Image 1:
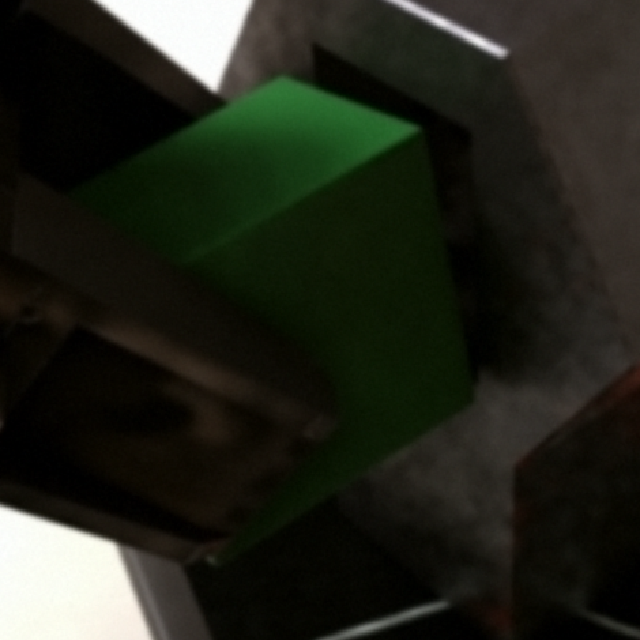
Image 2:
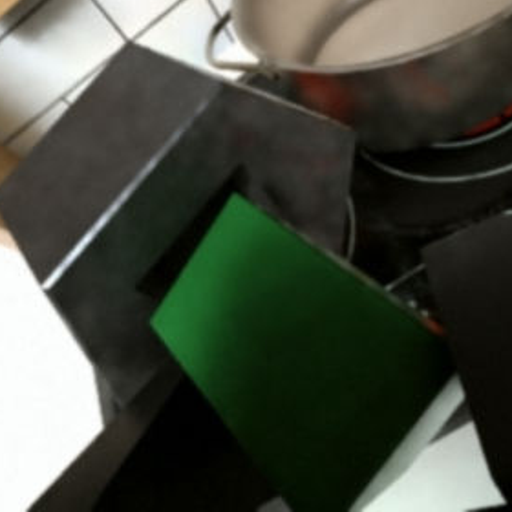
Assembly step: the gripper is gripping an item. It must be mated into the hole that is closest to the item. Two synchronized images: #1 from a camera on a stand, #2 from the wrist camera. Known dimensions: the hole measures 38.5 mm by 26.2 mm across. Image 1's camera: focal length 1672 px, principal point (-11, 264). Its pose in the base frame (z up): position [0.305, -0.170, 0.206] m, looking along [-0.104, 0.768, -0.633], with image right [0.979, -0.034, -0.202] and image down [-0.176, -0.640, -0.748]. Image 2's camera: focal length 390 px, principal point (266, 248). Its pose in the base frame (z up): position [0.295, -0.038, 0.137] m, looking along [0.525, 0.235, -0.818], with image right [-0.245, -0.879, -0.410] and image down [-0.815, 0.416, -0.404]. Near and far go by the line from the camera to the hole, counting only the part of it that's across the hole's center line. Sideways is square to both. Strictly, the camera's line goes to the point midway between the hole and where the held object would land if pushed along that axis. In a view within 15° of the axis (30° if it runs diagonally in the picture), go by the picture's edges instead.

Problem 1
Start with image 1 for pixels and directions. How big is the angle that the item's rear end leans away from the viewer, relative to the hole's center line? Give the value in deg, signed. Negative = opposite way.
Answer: 0
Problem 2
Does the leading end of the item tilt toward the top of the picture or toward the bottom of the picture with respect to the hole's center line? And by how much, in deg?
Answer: Down, 1°
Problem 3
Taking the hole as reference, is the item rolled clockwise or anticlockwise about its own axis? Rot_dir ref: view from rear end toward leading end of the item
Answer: Anticlockwise
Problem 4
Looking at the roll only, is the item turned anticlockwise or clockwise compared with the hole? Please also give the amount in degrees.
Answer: Anticlockwise, 11°
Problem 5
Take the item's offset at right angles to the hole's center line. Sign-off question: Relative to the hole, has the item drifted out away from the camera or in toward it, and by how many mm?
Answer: Out away from the camera, 1.5 mm
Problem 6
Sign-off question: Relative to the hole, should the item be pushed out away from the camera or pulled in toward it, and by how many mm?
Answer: In toward the camera, 1.5 mm
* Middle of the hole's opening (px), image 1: (395, 215)
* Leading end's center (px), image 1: (379, 236)
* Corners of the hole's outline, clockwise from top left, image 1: (310, 40), (471, 131), (478, 385), (335, 283)
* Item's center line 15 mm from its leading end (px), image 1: (280, 295)
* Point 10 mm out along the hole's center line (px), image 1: (331, 254)
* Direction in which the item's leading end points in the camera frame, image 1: [0.84, -0.46, 0.29]
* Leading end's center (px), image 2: (255, 279)
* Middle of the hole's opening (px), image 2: (243, 268)
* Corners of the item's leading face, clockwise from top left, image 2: (233, 189), (330, 250), (269, 337), (147, 322)
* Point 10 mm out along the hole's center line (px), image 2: (277, 297)
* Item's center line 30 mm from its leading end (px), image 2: (377, 388)
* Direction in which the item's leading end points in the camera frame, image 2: [-0.64, -0.51, 0.58]
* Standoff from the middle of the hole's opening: 0.25 cm
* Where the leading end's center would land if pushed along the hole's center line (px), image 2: (247, 272)
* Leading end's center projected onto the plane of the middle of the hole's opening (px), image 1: (395, 227)
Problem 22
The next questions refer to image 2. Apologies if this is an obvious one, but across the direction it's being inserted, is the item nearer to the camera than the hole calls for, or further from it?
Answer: further
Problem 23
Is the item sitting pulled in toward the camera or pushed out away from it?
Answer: Pushed out away from the camera, 1.9 mm.
